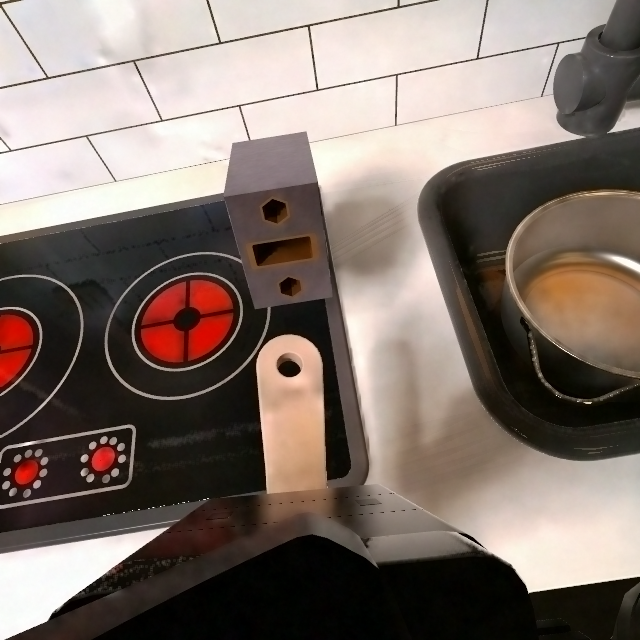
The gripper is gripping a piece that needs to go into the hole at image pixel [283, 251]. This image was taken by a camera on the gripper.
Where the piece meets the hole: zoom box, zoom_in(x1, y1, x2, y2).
zoom_in(50, 190, 390, 530)
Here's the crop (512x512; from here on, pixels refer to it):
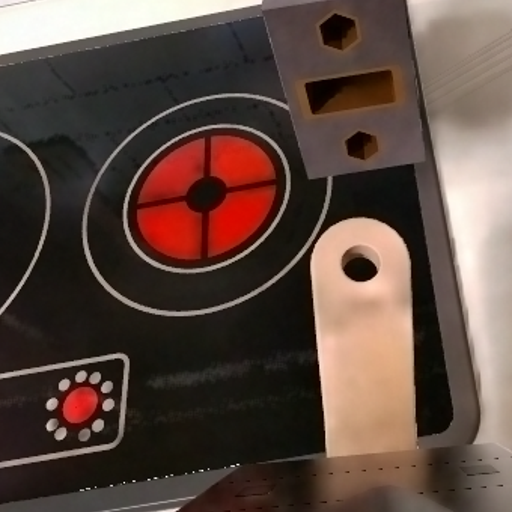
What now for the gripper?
Tilt the piece's tail end 27° toward the viewer, pivoting on its leading end. Twist it 9° anticlockwise, as seen from its tail end. Move the piece 12 mm toward the viewer. Then slide it straight in.
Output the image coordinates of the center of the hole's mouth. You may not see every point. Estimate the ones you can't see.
(351, 92)
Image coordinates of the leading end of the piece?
(357, 223)
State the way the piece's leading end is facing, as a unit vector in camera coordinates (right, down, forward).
[-0.09, -0.91, 0.40]
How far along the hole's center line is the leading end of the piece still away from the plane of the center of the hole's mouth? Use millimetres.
33 mm
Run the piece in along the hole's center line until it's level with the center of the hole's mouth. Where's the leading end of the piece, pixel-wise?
(352, 135)
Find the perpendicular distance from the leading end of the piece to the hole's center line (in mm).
12 mm
